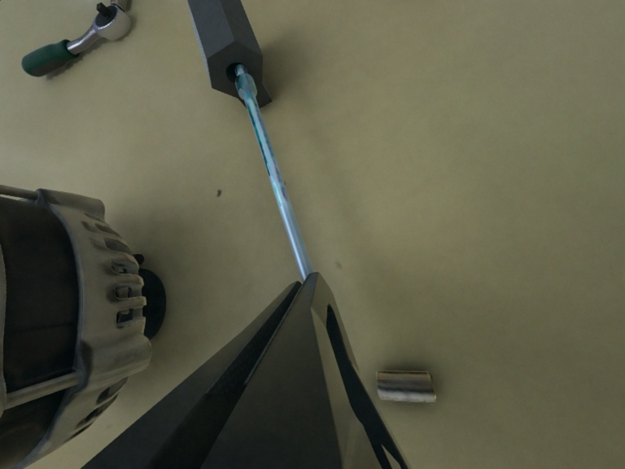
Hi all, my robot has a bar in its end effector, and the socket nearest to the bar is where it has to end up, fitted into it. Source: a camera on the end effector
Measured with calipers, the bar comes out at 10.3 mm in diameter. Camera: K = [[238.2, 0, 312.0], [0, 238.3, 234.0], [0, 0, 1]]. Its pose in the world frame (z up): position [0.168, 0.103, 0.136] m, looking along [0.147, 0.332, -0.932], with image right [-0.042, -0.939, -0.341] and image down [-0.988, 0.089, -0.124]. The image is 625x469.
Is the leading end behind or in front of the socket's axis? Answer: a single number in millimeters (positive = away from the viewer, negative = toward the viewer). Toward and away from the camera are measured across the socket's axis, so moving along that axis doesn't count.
-3.1

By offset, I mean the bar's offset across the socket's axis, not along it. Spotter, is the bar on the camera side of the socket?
Yes

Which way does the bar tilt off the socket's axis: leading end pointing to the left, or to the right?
Right

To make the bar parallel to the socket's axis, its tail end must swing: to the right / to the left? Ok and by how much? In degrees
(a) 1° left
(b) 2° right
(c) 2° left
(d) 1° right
b

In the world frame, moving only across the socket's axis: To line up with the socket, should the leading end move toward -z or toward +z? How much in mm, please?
2.1 mm -z

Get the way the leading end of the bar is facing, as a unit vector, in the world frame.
[0.96, 0.30, 0.00]

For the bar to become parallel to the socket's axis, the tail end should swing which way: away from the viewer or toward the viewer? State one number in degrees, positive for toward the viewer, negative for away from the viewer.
1

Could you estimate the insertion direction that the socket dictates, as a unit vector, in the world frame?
[0.95, 0.32, 0.00]

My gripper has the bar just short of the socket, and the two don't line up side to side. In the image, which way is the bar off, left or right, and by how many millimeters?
Right, 2.6 mm

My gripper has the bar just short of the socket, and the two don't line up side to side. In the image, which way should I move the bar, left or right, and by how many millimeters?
Left, 2.6 mm
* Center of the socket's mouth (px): (237, 73)
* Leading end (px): (240, 68)
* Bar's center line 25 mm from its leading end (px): (251, 102)
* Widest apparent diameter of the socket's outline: 22 px
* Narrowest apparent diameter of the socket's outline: 21 px
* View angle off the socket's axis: 39°
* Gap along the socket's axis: 1.2 mm
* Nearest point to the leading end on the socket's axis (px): (237, 74)
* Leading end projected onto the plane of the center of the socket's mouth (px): (239, 67)
